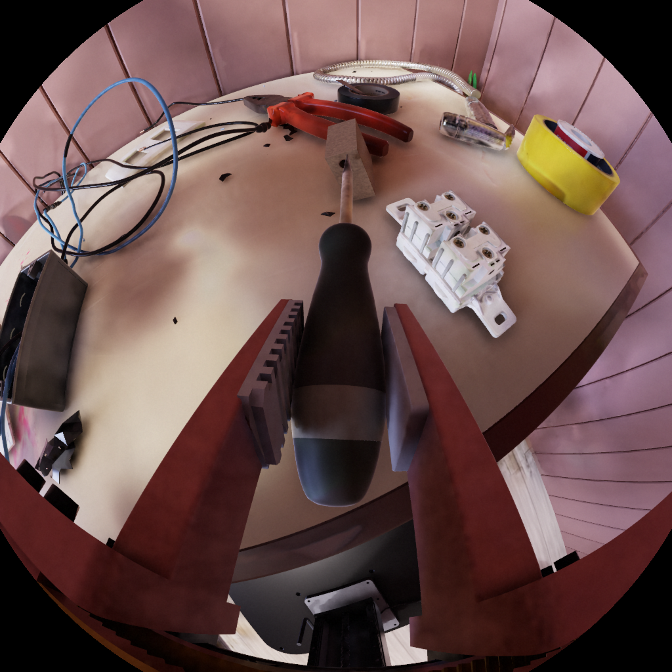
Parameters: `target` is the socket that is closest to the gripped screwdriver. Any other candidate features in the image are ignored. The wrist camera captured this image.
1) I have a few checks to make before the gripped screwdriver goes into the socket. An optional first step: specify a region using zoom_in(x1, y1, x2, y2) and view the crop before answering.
zoom_in(300, 130, 400, 230)
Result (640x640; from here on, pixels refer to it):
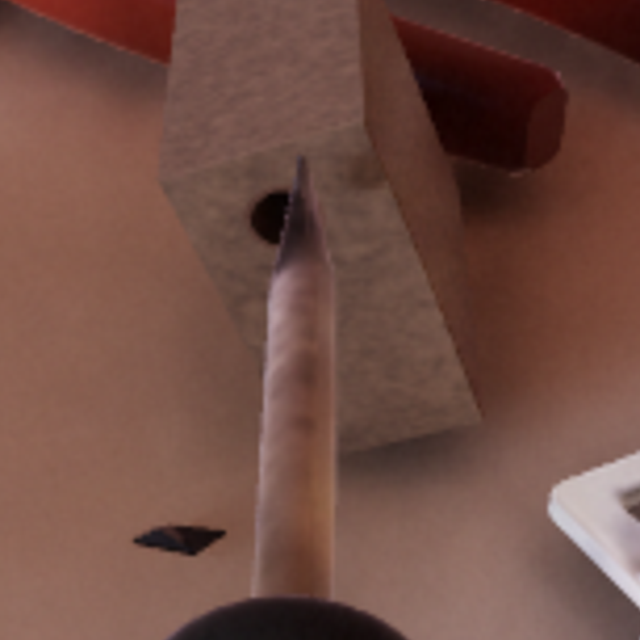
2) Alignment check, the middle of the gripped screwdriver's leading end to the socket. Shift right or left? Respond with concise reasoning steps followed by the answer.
Leading end at (306, 173), socket at (285, 219)
Gap along the axis ≈ 2.9 mm
Pushed straight in, it lands at (306, 156)
Its miss has a component of 21.5 px right
Scale that way ≈ 11.94 px/mm
Offset = 21.5 / 11.94 = 1.8 mm
Final answer: Left
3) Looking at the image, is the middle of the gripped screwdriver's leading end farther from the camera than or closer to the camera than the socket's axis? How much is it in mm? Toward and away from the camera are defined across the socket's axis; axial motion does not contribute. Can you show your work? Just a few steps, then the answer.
Leading end at (306, 173), socket at (285, 219)
Gap along the axis ≈ 2.9 mm
Pushed straight in, it lands at (306, 156)
Its miss has a component of 62.8 px closer to the camera
Scale that way ≈ 9.42 px/mm
Offset = 62.8 / 9.42 = 6.7 mm
Final answer: Closer, 6.7 mm
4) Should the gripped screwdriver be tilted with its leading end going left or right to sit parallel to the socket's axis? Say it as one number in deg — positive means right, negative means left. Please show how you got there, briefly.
Leading end at (306, 173)
50 mm back along its center line: (295, 537)
If it were straight, that would be at (308, 589)
The difference has a component of 13.4 px left
At about 16.2 px/mm, that's 13.4 / 16.2 = 0.8 mm
Its tail end leans asin(0.8 / 50) = 1° that way, so its leading end points right
Final answer: -1
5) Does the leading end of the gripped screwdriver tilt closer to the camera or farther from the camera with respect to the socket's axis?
Farther
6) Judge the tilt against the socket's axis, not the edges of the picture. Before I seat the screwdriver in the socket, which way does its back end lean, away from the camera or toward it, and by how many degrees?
Toward the camera, by 5 degrees.
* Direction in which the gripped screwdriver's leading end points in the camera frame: [0.05, -0.91, 0.42]
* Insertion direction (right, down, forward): [0.03, -0.94, 0.34]
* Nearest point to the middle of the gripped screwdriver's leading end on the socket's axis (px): (284, 236)
